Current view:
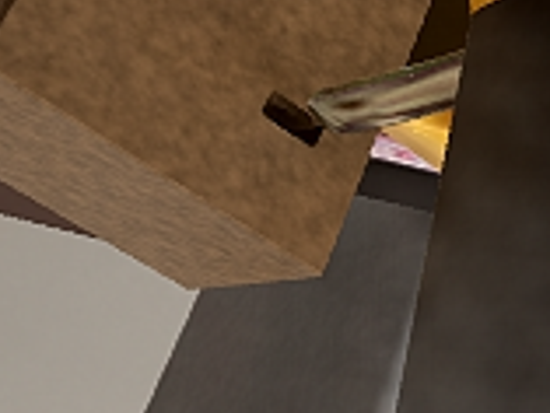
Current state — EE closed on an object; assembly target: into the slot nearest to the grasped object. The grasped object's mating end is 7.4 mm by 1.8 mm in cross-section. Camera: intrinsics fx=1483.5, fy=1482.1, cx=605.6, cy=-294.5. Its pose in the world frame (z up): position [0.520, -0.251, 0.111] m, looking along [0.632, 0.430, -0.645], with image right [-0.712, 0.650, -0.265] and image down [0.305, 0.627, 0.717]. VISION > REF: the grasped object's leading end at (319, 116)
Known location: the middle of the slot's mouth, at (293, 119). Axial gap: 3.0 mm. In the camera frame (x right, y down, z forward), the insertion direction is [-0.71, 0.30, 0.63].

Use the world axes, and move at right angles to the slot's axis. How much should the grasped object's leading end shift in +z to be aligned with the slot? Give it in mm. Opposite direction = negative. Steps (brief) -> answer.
Move down in the image ≈ -0.3 mm, along [0.00, 0.64, 0.77]
Move away from the camera ≈ -1.7 mm, along [0.00, 0.77, -0.64]
z: -0.3 × 0.77 + -1.7 × -0.64 = 0.9 mm
Final answer: +0.9

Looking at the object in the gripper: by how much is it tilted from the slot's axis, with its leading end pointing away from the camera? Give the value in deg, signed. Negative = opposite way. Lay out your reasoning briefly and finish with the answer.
Leading end at (319, 116)
20 mm back along its center line: (423, 91)
If it were straight, that would be at (420, 94)
The difference has a component of 2.8 px away from the camera
At about 6.71 px/mm, that's 2.8 / 6.71 = 0.4 mm
Its tail end leans asin(0.4 / 20) = 1° that way, so its leading end points toward the camera
Final answer: -1

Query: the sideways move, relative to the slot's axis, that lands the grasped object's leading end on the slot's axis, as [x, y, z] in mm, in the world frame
[0.0, -1.5, 0.8]

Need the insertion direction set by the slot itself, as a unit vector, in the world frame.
[1.00, 0.00, 0.00]

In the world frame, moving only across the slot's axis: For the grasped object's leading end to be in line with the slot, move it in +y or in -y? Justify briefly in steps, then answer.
Move down in the image ≈ -0.3 mm, along [0.00, 0.64, 0.77]
Move away from the camera ≈ -1.7 mm, along [0.00, 0.77, -0.64]
y: -0.3 × 0.64 + -1.7 × 0.77 = -1.5 mm
Final answer: -y

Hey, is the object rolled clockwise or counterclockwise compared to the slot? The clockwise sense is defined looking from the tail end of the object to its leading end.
clockwise

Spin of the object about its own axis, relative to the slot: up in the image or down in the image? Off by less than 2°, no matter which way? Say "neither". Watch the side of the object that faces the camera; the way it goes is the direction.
up

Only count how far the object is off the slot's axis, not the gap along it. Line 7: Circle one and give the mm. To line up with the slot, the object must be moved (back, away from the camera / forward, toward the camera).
Forward, toward the camera, 1.7 mm

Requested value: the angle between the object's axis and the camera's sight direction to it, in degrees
37

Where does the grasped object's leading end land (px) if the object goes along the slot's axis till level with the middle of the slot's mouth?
(305, 119)
